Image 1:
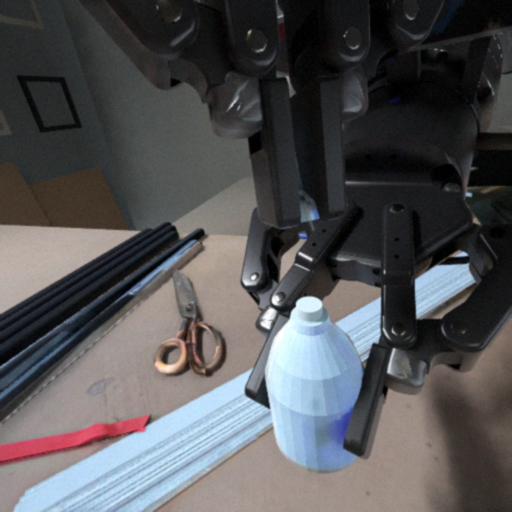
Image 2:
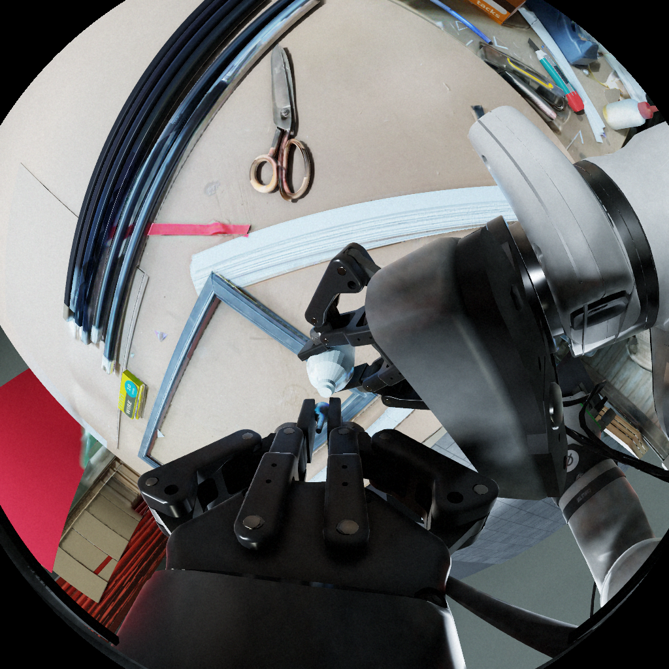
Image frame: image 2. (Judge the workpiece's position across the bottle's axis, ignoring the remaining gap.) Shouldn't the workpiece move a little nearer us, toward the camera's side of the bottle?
No

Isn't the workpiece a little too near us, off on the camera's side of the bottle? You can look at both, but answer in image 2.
Yes

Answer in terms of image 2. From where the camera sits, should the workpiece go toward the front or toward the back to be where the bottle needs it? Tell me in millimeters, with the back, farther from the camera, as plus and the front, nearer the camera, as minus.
+5.5 mm

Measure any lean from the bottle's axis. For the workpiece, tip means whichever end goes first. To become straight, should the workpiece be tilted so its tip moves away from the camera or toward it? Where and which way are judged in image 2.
It should be tilted so its tip moves toward the camera.

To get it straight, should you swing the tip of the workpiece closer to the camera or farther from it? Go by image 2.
closer
